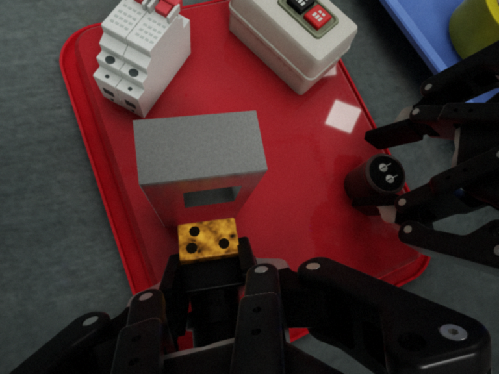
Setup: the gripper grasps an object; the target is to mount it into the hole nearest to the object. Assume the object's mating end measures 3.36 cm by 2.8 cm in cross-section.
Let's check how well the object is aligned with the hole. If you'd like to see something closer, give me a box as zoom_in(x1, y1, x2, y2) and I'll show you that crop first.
zoom_in(60, 124, 310, 374)
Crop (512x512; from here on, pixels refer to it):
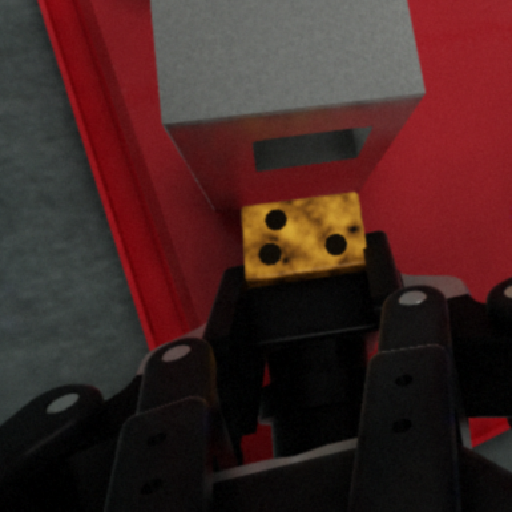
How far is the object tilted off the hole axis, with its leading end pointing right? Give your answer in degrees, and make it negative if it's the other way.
1
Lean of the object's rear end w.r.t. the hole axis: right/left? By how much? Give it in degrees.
left, 1°
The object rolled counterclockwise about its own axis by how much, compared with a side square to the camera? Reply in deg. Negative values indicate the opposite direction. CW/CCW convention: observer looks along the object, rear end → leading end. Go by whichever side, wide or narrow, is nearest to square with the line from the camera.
0
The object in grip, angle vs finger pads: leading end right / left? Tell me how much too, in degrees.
right, 3°
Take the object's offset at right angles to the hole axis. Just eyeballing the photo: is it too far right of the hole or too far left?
It's too far left.
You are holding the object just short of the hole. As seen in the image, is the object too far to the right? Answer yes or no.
No
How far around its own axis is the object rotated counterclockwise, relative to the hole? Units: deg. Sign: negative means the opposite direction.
3
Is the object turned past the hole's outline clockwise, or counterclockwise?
counterclockwise
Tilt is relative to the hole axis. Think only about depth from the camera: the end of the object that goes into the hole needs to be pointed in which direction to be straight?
Toward the camera
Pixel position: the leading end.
(303, 222)
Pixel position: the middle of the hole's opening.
(310, 150)
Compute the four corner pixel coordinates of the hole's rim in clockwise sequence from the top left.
(251, 141), (373, 125), (357, 157), (256, 171)
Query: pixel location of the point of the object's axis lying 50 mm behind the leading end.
(327, 430)
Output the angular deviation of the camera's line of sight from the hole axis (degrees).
77°
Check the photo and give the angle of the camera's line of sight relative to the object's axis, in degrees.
69°
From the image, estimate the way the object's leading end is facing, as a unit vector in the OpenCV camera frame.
[-0.17, -0.87, 0.47]
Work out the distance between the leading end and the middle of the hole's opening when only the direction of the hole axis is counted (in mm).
17 mm
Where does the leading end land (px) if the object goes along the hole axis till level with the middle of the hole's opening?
(293, 157)
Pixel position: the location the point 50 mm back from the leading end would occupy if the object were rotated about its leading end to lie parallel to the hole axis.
(332, 427)
